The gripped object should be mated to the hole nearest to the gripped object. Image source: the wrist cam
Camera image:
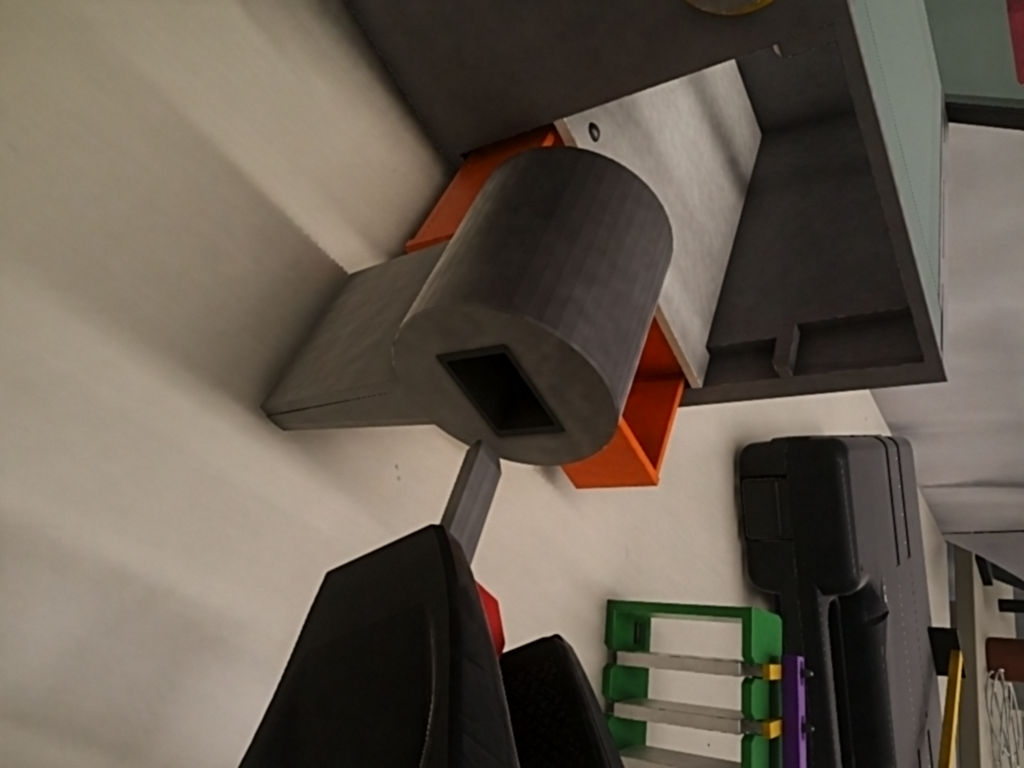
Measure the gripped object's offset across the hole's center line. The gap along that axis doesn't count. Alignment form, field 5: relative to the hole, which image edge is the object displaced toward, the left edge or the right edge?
Right edge
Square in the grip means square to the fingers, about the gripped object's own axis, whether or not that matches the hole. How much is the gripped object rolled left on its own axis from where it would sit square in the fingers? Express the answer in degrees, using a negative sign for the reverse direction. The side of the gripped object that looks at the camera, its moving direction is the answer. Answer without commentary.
0
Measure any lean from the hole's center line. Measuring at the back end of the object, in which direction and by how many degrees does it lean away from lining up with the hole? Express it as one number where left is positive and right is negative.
-3°
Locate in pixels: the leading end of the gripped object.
(489, 449)
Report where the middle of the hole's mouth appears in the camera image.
(501, 394)
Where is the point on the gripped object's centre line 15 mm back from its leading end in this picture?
(464, 519)
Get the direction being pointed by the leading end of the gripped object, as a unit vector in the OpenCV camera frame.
[0.27, -0.75, 0.60]
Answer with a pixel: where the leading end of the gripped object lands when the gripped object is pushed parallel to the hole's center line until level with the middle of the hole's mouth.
(510, 399)
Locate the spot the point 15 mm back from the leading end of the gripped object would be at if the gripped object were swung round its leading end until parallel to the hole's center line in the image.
(459, 517)
